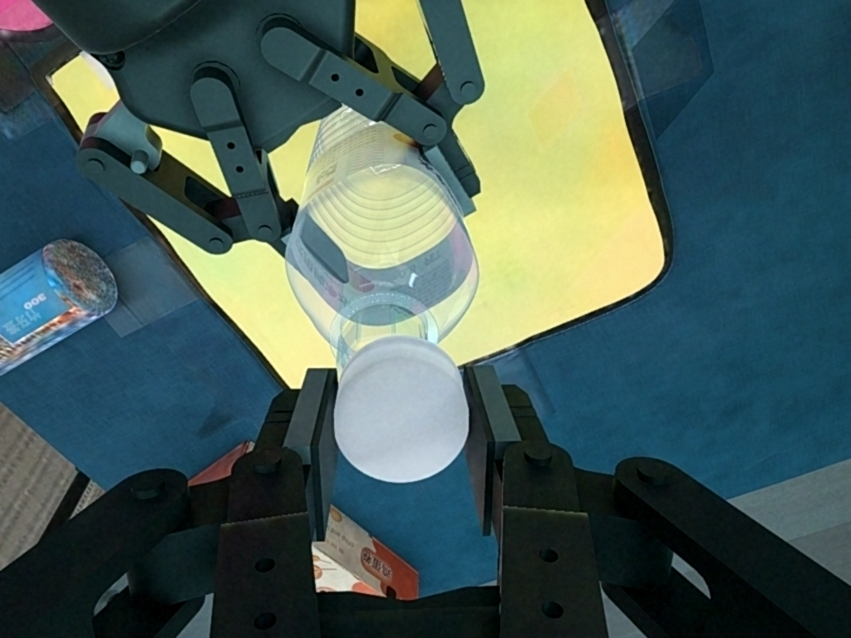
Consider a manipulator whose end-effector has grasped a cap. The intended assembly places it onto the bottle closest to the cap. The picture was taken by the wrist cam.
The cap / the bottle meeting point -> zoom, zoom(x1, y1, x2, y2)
zoom(290, 320, 510, 540)
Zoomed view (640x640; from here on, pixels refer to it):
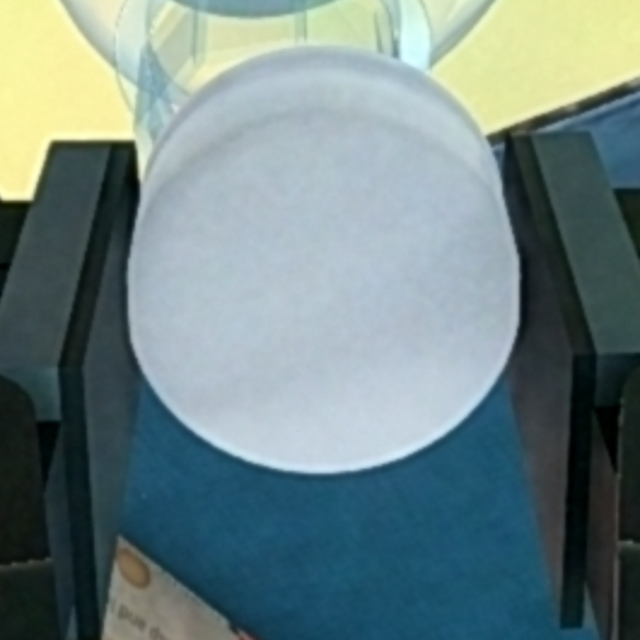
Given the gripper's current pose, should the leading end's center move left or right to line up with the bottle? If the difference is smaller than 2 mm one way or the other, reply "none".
Left
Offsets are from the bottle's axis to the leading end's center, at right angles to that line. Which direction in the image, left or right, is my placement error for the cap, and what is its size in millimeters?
Right, 4.1 mm
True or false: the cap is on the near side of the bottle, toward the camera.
True
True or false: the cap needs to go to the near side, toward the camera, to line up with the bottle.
False
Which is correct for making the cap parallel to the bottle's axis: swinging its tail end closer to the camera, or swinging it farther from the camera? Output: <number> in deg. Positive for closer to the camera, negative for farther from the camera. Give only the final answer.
-14
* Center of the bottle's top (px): (275, 151)
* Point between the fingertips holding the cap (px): (323, 273)
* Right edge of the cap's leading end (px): (503, 210)
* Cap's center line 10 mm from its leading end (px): (323, 267)
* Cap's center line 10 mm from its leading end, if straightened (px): (324, 292)
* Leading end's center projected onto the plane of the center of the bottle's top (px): (319, 133)
